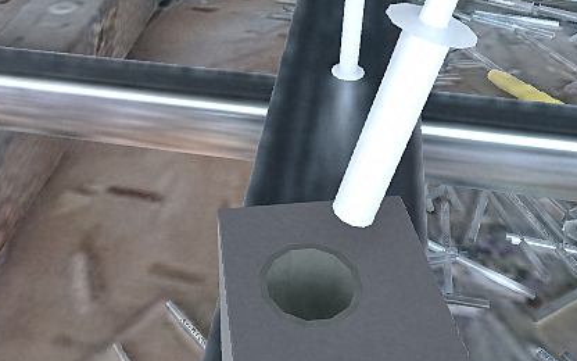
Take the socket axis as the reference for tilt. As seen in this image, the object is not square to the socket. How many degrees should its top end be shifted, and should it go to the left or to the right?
12.9 degrees, to the left
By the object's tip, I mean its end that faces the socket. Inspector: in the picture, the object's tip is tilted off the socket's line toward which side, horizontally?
Left
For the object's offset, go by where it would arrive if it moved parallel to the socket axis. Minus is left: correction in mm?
-4.2 mm
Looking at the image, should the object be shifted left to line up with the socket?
Yes
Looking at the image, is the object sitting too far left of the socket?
No
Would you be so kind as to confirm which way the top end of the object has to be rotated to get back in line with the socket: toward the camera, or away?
Toward
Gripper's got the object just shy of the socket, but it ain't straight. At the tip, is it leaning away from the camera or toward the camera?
Toward
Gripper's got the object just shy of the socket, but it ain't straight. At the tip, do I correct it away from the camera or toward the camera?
Away
